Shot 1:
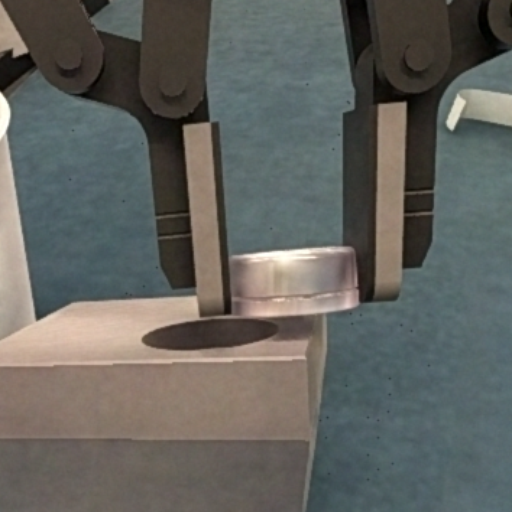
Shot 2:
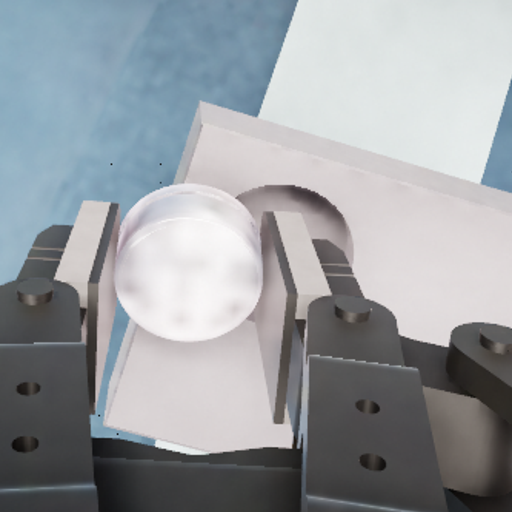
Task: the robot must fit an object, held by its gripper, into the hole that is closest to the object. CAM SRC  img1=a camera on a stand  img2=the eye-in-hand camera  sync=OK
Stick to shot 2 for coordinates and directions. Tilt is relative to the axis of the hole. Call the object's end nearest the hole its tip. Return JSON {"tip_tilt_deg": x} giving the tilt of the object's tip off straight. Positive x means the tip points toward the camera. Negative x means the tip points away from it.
{"tip_tilt_deg": 5}

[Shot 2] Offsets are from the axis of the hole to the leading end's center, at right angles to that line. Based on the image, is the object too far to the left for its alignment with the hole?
Yes

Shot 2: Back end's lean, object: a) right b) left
b

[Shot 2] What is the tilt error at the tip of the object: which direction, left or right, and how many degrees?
Right, 2°

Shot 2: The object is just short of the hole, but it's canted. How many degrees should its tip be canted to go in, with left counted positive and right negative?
+2°

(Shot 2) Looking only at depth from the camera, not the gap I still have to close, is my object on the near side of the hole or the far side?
It's on the near side.

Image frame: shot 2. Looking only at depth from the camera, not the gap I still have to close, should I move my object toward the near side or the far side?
Toward the far side.
